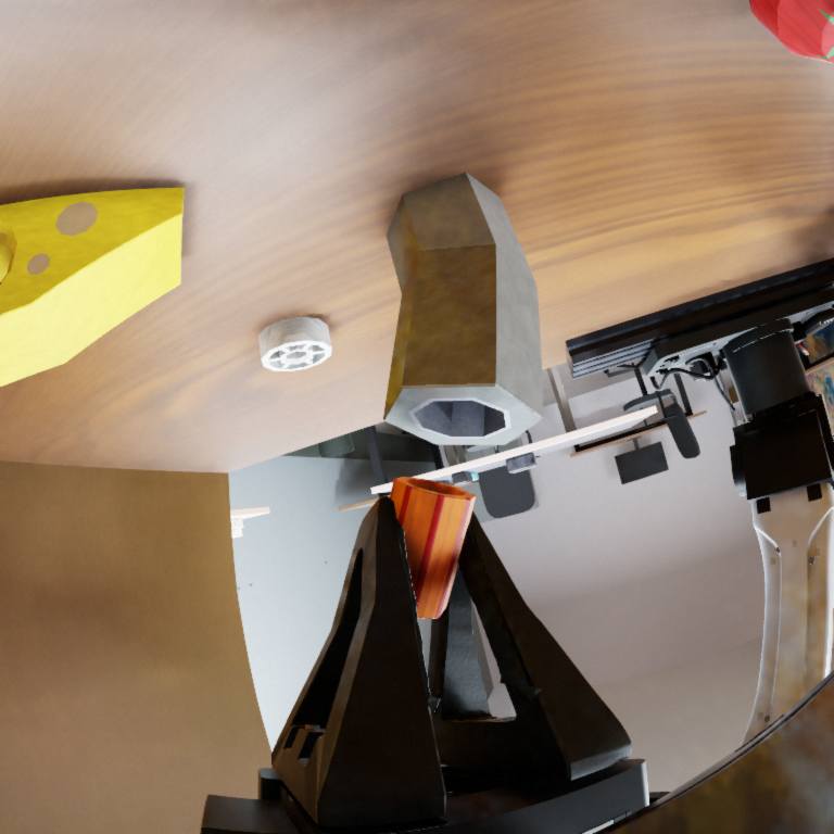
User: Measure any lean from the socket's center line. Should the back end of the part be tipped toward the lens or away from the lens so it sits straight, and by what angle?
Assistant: Toward the lens, 23°
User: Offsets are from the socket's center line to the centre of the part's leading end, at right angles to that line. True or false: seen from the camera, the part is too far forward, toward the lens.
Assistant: False
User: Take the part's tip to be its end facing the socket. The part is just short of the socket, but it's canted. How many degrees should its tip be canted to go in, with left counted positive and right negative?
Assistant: +9°
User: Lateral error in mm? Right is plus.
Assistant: -5 mm
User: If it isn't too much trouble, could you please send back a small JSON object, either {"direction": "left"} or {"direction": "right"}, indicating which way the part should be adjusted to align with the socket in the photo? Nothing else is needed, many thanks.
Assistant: {"direction": "right"}
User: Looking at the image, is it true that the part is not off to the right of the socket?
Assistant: Yes
